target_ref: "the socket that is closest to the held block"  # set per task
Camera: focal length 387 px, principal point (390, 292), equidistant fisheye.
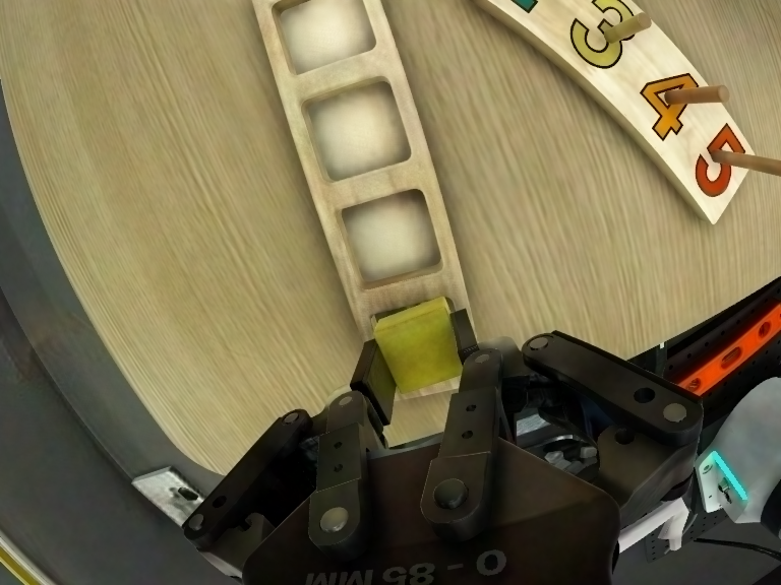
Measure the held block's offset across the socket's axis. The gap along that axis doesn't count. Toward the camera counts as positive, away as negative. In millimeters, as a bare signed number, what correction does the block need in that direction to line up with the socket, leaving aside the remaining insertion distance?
-6.8
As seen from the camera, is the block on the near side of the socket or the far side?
near
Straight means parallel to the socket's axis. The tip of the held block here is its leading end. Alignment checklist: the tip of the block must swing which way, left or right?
left
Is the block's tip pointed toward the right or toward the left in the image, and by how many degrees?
Toward the right, 2.6°
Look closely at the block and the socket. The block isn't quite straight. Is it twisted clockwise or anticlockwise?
anticlockwise
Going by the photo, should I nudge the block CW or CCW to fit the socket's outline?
Nudge it 7.4° CW.
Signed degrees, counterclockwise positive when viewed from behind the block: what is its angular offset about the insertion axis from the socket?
+7.4
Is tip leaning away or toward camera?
away
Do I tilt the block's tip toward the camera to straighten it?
Yes.
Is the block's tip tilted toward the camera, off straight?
No.
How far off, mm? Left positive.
-1.5 mm
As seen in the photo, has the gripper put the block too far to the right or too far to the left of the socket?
It has put it too far to the right.
